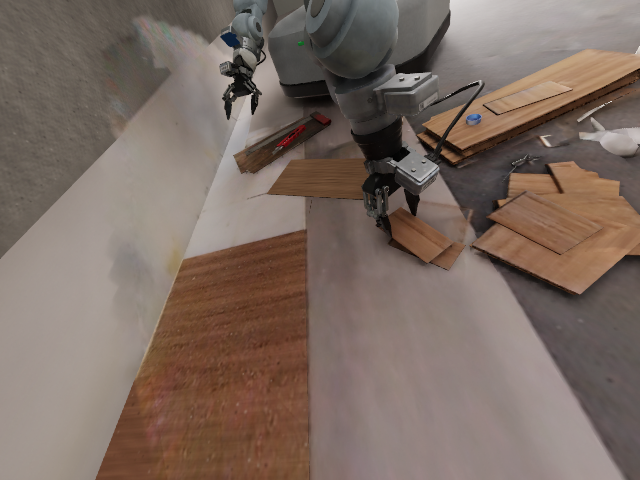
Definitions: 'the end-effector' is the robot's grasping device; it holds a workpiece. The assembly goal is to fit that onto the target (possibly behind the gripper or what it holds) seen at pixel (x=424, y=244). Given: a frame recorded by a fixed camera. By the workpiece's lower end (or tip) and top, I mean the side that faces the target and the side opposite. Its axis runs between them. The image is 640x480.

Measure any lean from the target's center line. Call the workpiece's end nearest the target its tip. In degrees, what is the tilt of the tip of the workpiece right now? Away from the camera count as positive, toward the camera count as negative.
+7°

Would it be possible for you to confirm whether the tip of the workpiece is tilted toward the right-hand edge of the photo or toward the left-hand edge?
It is tilted toward the left-hand edge.

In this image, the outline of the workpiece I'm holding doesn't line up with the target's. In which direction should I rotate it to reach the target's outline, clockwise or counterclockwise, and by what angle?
Counterclockwise, 9°.

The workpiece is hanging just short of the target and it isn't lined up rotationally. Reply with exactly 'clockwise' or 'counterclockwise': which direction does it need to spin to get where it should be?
counterclockwise

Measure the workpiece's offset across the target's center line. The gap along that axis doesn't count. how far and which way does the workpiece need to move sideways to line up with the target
18.2 mm right

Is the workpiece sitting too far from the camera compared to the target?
Yes

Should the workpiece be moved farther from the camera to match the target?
No

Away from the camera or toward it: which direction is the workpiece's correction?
Toward the camera.
